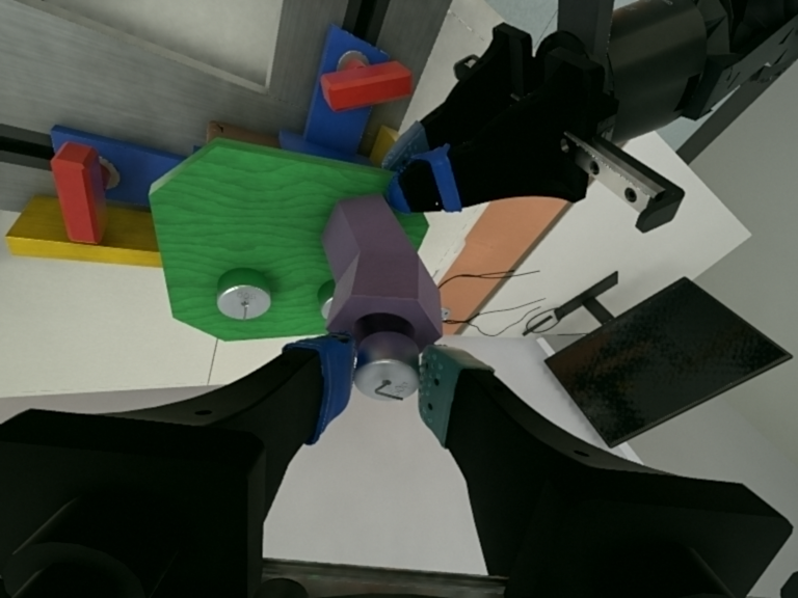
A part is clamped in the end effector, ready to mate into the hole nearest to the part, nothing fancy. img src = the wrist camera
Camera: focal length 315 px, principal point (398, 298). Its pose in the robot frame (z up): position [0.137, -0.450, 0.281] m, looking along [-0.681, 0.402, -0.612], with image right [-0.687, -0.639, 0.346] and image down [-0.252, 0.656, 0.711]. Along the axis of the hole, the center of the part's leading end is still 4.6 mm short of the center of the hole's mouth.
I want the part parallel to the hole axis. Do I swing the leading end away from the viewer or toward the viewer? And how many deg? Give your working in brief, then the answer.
If it were straight, the part would be seen about 56° from end-on
It's seen about 48° from end-on
Its back end leans 56 - 48 = 8° toward the viewer, so its leading end points away from the viewer
Final answer: 8° toward
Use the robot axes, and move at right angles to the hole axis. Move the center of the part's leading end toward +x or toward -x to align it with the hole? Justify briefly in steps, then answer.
Move to the right ≈ -2.6 mm, along [-0.73, -0.57, 0.39]
Move away from the viewer ≈ -6.3 mm, along [-0.61, 0.79, 0.02]
x: -2.6 × -0.73 + -6.3 × -0.61 = 5.7 mm
Final answer: +x
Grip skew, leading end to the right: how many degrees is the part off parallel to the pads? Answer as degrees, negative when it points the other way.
0
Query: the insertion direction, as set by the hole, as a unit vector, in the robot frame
[-0.32, -0.23, -0.92]
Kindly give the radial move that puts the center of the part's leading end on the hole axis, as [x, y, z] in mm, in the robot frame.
[5.8, -3.5, -1.1]
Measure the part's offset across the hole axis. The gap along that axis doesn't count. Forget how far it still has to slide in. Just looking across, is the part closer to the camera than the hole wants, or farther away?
farther away
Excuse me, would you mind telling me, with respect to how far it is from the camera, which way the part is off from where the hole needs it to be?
Too far from the camera
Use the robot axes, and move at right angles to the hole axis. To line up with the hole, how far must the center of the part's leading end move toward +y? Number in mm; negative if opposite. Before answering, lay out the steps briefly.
Move to the right ≈ -2.6 mm, along [-0.73, -0.57, 0.39]
Move away from the viewer ≈ -6.3 mm, along [-0.61, 0.79, 0.02]
y: -2.6 × -0.57 + -6.3 × 0.79 = -3.5 mm
Final answer: -3.5
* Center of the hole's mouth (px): (383, 333)
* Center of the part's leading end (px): (388, 352)
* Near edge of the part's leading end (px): (390, 330)
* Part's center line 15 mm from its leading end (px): (386, 383)
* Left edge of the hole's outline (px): (351, 330)
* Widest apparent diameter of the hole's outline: 64 px
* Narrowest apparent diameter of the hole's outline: 39 px
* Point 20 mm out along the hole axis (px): (379, 378)
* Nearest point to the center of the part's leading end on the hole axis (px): (382, 342)
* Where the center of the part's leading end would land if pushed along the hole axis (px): (389, 343)
